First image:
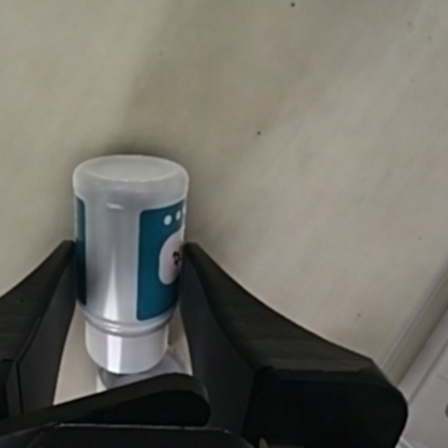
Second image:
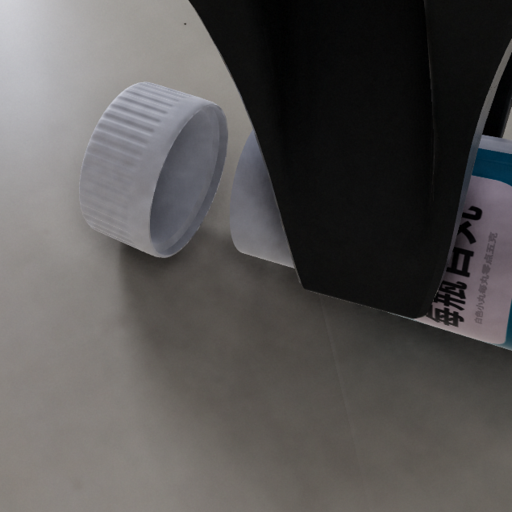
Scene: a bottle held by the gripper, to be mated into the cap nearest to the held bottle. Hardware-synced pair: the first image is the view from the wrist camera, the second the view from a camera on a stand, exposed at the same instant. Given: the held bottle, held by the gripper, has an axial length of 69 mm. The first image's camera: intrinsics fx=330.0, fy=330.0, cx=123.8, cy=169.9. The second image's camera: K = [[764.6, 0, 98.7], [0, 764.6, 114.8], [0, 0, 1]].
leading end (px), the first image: (126, 338)
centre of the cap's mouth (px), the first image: (142, 367)
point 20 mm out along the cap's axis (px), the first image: (144, 320)
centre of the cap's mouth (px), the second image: (190, 181)
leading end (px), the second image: (261, 183)
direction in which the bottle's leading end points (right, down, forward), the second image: [-0.82, -0.18, 0.54]
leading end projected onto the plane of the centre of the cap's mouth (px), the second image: (206, 163)
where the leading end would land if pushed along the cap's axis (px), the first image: (125, 369)

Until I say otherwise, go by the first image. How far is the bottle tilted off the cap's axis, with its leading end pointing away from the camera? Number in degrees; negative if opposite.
6.8

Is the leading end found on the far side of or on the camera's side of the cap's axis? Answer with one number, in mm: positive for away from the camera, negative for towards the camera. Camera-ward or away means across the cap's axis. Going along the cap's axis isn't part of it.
-2

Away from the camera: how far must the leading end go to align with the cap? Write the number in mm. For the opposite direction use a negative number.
2

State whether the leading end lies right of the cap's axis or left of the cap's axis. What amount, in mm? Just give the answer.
7 mm left

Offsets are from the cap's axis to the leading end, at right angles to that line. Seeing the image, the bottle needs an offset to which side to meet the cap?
The right
